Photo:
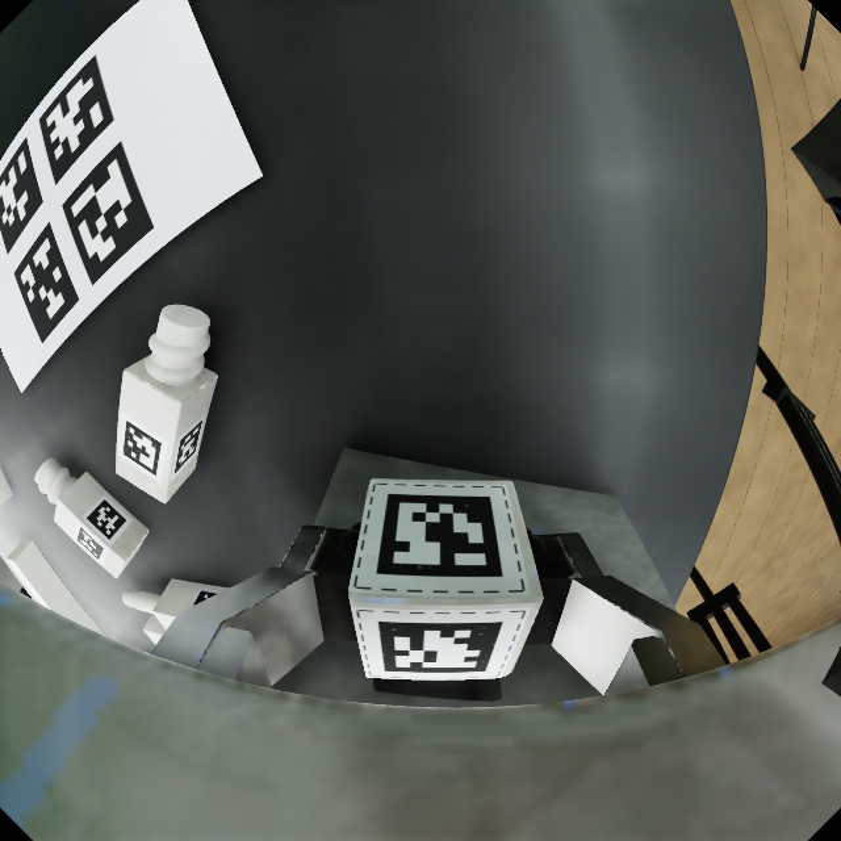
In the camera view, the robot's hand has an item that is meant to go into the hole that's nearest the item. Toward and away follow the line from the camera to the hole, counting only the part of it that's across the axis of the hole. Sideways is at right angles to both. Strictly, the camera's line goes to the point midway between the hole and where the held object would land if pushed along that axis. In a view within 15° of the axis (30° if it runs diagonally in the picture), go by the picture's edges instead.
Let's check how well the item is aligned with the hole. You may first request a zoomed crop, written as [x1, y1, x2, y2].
[250, 440, 560, 750]
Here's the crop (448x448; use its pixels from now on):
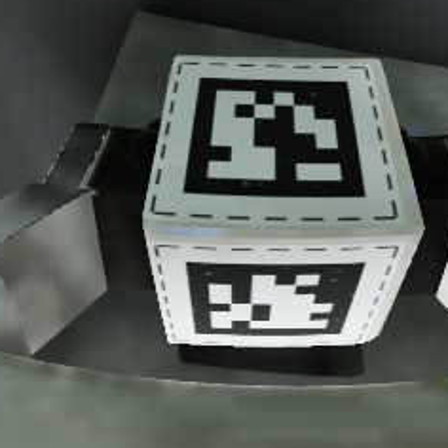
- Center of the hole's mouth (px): (274, 294)
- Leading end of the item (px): (270, 261)
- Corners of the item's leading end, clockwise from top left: (183, 185), (354, 187), (377, 344), (164, 344)
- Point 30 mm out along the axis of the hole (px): (322, 190)
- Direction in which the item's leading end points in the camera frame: [-0.02, 0.87, 0.49]
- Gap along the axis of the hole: 15.2 mm
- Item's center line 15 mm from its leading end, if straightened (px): (295, 203)
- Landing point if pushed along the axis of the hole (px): (250, 307)
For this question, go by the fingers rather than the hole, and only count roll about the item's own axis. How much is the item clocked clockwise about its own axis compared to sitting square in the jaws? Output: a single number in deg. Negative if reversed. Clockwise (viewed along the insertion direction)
-1
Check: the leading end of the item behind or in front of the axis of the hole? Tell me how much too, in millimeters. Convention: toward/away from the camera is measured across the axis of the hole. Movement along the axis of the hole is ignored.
4.5 mm in front
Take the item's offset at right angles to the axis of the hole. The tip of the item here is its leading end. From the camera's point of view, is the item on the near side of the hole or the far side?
The near side.
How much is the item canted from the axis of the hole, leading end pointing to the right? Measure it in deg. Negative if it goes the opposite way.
9
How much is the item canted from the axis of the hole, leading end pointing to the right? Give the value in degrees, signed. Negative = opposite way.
9
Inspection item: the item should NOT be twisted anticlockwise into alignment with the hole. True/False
True
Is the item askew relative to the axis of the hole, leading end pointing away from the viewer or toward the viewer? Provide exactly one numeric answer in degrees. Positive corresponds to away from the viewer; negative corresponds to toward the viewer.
6
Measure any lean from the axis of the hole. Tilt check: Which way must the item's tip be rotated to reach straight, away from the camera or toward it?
The tip must be rotated 6° toward the camera.
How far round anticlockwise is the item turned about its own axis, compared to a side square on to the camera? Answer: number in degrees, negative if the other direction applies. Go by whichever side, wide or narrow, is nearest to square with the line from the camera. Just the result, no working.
5
